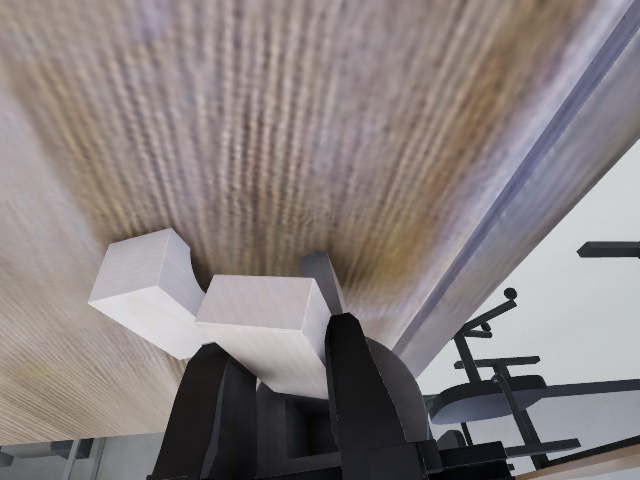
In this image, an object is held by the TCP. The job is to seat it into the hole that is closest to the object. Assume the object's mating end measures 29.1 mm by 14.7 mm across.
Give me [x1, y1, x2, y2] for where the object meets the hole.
[200, 230, 450, 480]
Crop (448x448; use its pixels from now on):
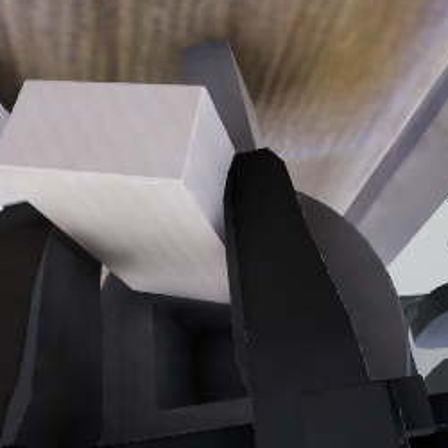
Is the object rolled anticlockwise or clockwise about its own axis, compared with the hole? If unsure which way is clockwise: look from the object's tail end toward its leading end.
Clockwise
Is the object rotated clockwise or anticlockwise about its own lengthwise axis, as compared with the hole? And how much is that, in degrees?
16.7° clockwise
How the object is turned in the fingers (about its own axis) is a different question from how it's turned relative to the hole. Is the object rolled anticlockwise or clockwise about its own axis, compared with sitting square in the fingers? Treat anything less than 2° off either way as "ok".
Clockwise
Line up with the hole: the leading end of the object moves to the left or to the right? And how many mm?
6 mm right
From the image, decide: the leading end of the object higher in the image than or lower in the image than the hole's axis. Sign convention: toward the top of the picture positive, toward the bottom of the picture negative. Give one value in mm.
14
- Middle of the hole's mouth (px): (237, 338)
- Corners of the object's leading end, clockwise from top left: (149, 222), (276, 235), (267, 310), (132, 290)
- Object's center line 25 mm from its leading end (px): (169, 219)
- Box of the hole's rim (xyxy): [152, 271, 335, 411]
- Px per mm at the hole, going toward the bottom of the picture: 5.6
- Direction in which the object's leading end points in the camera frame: [0.24, 0.61, 0.76]
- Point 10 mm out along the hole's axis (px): (226, 327)
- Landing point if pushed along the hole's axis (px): (206, 266)
